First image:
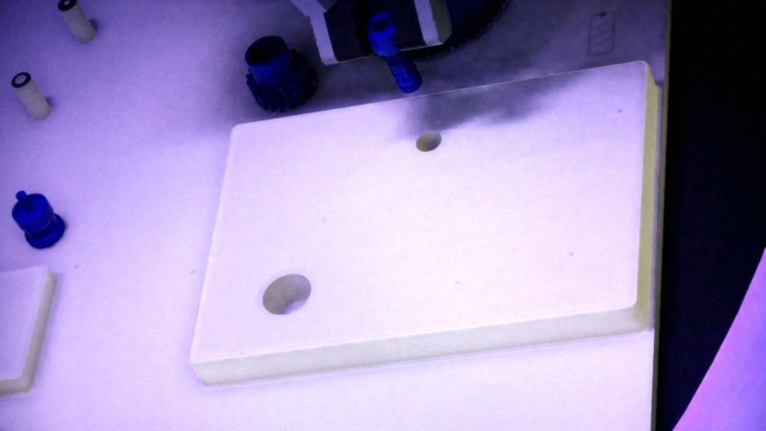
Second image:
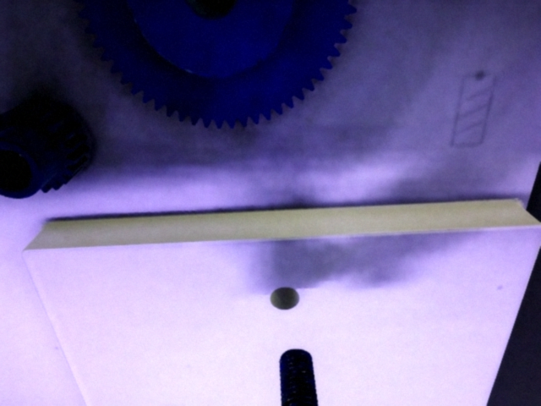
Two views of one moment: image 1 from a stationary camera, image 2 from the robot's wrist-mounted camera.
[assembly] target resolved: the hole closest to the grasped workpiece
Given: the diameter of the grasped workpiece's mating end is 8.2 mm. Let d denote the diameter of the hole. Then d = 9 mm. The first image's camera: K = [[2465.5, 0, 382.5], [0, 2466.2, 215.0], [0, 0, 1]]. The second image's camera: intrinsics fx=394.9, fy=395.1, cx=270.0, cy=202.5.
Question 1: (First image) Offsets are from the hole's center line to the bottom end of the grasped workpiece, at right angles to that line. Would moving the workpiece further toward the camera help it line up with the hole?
Yes
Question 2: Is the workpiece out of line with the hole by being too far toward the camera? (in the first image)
No
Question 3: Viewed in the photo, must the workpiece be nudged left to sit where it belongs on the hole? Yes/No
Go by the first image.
Yes
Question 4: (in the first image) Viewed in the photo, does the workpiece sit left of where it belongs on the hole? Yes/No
No
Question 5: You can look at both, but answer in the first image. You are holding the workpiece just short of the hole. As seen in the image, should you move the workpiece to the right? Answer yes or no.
No
